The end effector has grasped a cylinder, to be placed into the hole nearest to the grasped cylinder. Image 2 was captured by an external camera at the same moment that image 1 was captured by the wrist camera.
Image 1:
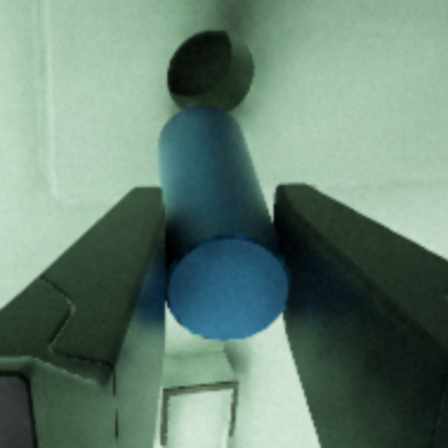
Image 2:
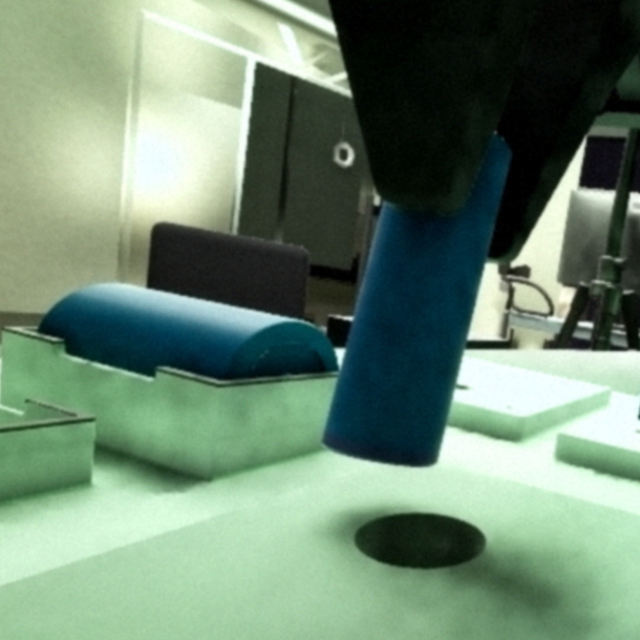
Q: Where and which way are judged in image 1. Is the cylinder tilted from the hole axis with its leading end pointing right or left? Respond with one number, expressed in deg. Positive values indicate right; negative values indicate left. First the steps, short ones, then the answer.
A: Leading end at (201, 146)
30 mm back along its center line: (214, 220)
If it were straight, that would be at (255, 217)
The difference has a component of 39.2 px left
At about 6.45 px/mm, that's 39.2 / 6.45 = 6.1 mm
Its rear end leans asin(6.1 / 30) = 12° that way, so its leading end points right
Answer: 12

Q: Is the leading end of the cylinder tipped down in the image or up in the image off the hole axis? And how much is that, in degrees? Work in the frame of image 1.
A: 0°

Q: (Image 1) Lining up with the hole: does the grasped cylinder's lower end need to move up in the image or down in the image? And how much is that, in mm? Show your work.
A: Leading end at (201, 146), hole at (211, 75)
Gap along the axis ≈ 8.1 mm
Pushed straight in, it lands at (189, 131)
Its miss has a component of 55.1 px down in the image
Scale that way ≈ 5.05 px/mm
Offset = 55.1 / 5.05 = 10.9 mm
Answer: 10.9 mm up

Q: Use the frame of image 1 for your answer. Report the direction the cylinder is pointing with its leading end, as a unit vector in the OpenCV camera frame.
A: [0.02, -0.44, 0.90]

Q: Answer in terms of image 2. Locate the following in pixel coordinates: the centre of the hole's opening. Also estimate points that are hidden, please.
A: (422, 537)

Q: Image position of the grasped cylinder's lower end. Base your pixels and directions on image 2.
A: (380, 455)

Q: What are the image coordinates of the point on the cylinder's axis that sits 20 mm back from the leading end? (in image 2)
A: (414, 322)

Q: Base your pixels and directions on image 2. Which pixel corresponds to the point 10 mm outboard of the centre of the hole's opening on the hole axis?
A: (432, 466)

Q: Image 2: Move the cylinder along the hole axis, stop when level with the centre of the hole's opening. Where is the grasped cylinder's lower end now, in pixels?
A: (373, 508)

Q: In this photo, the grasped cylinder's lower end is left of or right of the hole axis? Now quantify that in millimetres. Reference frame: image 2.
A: 7.0 mm left
